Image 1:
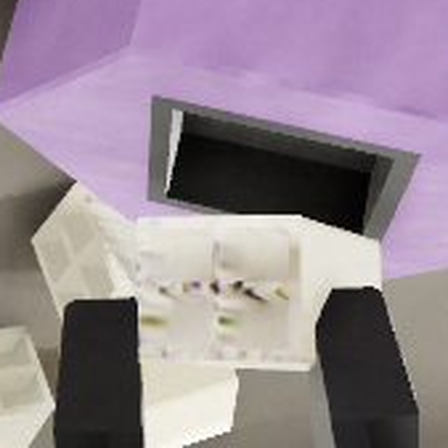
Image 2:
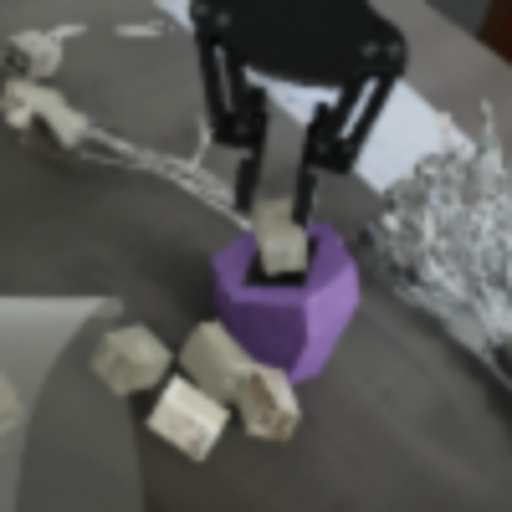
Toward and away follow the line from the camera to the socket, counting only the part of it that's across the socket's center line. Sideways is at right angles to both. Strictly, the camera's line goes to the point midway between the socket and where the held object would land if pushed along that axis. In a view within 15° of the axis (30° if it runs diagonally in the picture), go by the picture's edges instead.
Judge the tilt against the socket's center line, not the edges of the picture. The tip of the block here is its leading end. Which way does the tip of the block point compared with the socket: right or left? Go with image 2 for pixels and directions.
Left
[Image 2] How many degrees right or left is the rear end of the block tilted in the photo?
7° right.
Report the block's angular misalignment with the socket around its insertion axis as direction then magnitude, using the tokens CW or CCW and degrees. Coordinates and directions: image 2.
CCW 25
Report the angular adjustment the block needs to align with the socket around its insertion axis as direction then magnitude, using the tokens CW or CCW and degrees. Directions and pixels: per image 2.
CW 25
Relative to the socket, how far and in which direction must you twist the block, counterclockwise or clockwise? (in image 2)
Twist it 25° clockwise.
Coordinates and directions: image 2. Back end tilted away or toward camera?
toward
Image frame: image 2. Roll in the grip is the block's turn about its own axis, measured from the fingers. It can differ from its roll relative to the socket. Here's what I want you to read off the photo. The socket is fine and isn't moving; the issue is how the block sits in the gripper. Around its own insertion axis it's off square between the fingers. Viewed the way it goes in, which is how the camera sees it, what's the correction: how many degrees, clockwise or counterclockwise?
26 degrees clockwise
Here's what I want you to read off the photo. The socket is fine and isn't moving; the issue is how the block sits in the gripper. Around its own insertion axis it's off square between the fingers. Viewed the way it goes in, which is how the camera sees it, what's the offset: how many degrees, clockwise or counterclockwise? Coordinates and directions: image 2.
26 degrees counterclockwise
